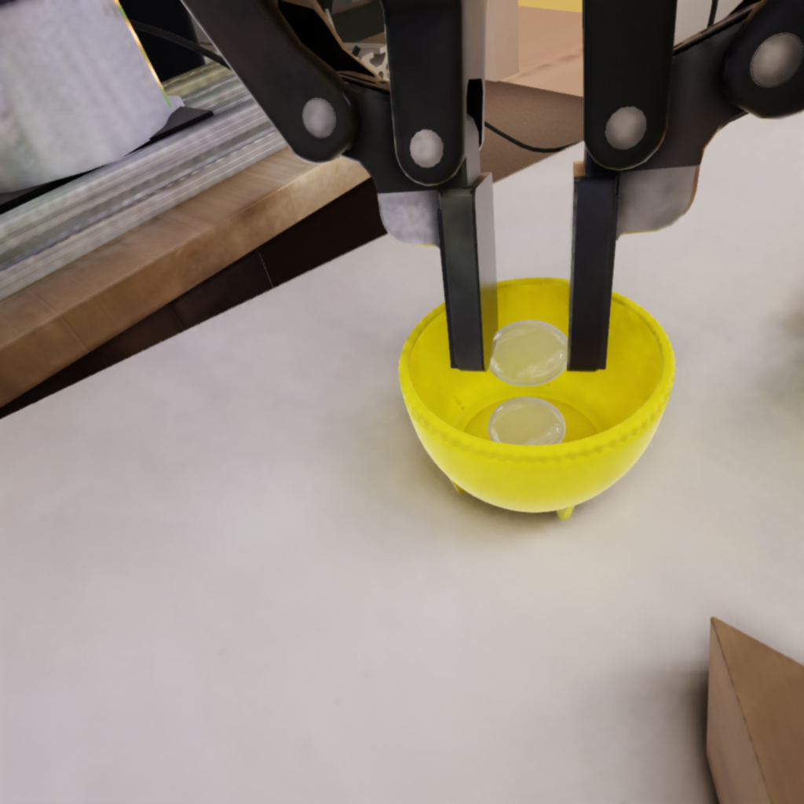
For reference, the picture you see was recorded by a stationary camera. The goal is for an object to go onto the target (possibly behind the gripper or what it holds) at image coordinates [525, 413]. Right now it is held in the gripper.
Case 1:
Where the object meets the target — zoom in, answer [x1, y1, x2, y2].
[470, 280, 650, 460]
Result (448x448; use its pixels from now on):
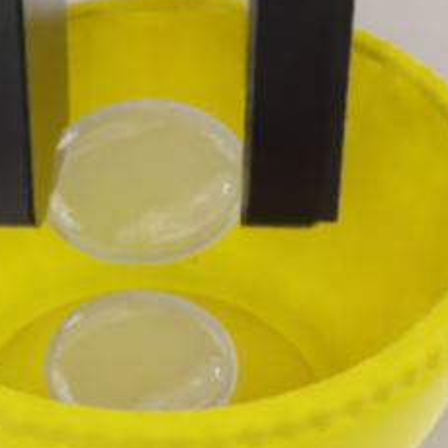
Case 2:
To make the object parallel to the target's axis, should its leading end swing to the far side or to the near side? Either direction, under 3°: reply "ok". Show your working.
If it were straight, the object would be seen about 48° from end-on
It's seen about 49° from end-on
Its tail end leans 49 - 48 = 1° to the far side, so its leading end points to the near side
Answer: ok
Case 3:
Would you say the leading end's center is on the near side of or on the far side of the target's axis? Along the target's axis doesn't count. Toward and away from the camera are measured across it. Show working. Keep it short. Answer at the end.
Leading end at (141, 201), target at (138, 332)
Gap along the axis ≈ 19.5 mm
Pushed straight on, it lands at (142, 343)
Its miss has a component of 11.5 px to the near side
Scale that way ≈ 7.18 px/mm
Offset = 11.5 / 7.18 = 1.6 mm
Answer: near side
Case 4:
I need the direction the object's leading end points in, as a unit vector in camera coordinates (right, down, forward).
[0.17, 0.71, 0.68]
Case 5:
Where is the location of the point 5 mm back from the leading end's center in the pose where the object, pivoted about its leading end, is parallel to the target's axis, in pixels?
(140, 159)
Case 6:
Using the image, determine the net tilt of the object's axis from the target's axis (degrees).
1
